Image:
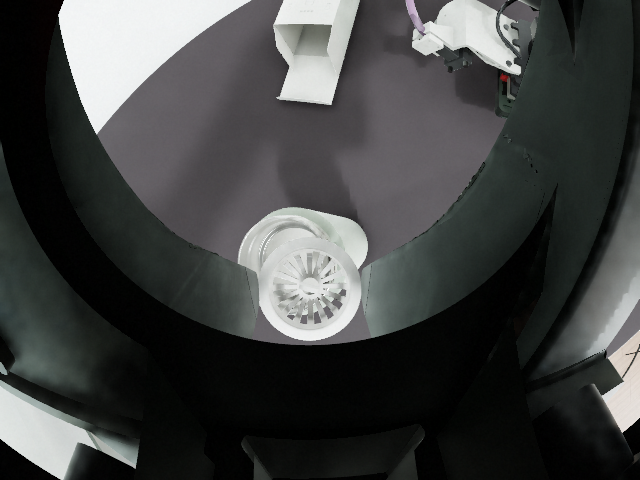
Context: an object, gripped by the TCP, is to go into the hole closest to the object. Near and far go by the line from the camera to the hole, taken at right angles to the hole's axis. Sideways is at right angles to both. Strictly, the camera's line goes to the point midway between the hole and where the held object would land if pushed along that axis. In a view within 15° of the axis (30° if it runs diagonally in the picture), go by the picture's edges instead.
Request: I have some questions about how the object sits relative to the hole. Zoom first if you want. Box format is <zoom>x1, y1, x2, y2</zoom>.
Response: <zoom>160, 130, 440, 410</zoom>
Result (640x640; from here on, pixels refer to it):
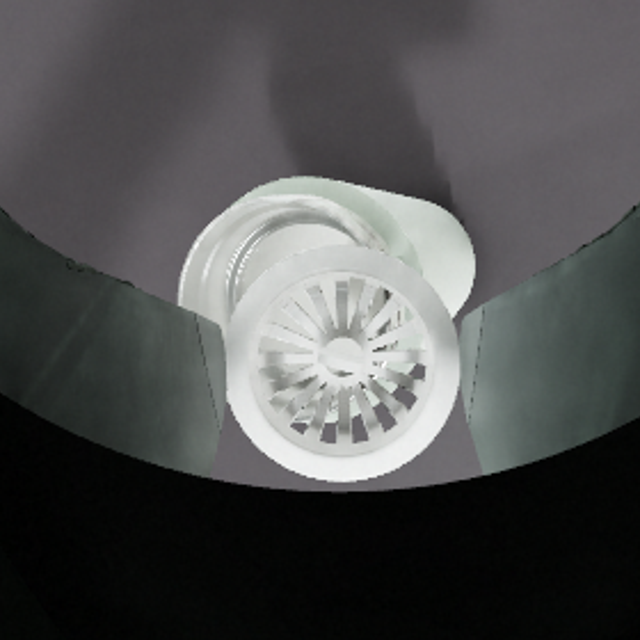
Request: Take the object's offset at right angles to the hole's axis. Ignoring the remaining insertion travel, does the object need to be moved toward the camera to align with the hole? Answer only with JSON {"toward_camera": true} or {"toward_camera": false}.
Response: {"toward_camera": false}
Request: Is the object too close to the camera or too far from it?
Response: Too close
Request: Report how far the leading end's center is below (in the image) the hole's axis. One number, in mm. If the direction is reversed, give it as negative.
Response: 14.6
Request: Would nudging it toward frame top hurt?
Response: No
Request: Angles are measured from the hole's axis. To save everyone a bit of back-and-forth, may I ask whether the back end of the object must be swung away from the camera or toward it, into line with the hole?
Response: Away
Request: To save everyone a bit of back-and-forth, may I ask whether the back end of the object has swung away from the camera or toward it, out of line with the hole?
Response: Toward
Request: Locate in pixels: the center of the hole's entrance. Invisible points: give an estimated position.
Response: (276, 311)
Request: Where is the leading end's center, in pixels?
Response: (343, 356)
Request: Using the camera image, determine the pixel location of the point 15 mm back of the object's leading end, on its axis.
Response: (341, 364)
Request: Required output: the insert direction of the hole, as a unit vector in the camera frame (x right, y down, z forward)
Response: [0.24, -0.04, 0.97]
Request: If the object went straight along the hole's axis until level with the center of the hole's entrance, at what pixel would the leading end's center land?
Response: (351, 350)
